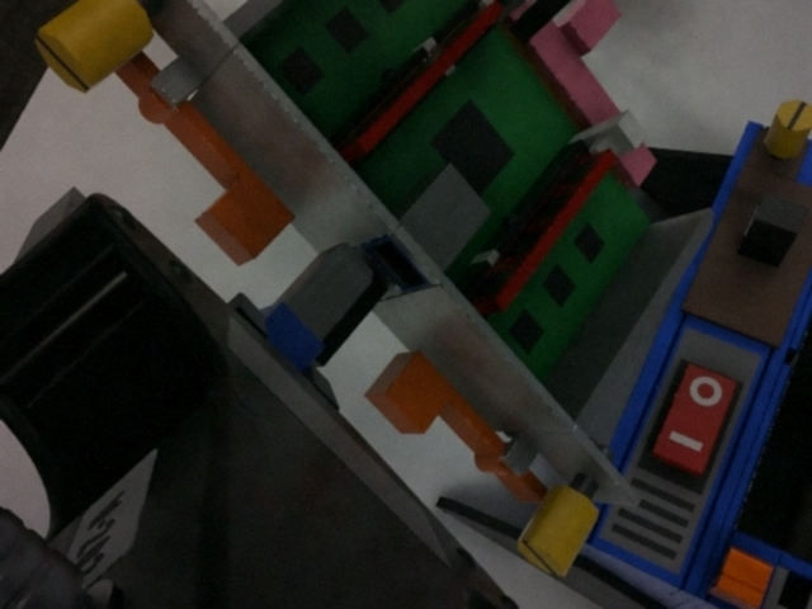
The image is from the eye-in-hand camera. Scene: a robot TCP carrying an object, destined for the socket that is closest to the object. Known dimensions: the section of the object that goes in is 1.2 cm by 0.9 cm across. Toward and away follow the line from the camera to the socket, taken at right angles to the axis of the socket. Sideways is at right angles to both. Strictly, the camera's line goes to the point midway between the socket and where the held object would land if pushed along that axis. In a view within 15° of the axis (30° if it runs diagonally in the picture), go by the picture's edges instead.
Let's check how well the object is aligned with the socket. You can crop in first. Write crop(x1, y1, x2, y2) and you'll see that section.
crop(220, 160, 460, 400)
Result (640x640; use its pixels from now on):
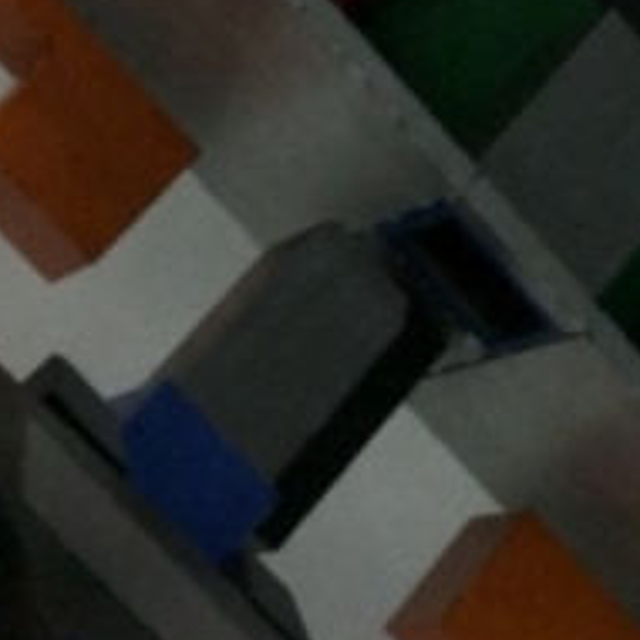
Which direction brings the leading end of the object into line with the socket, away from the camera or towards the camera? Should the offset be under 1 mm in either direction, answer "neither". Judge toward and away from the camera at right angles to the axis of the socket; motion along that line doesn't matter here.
away
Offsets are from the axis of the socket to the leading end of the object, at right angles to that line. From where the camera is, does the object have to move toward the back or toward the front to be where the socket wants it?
back
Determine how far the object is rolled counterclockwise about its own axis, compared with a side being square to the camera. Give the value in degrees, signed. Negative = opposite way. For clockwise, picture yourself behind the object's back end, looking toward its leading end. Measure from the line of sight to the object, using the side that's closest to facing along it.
-14
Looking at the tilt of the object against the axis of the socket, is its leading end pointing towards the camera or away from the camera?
away
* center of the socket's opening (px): (468, 282)
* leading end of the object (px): (353, 265)
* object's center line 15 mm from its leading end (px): (252, 380)
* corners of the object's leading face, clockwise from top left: (292, 229), (335, 210), (416, 302), (371, 318)
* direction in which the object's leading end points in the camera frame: [0.55, -0.68, 0.48]
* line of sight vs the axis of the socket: 62°
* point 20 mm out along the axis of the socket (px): (339, 433)
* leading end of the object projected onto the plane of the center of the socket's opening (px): (410, 202)
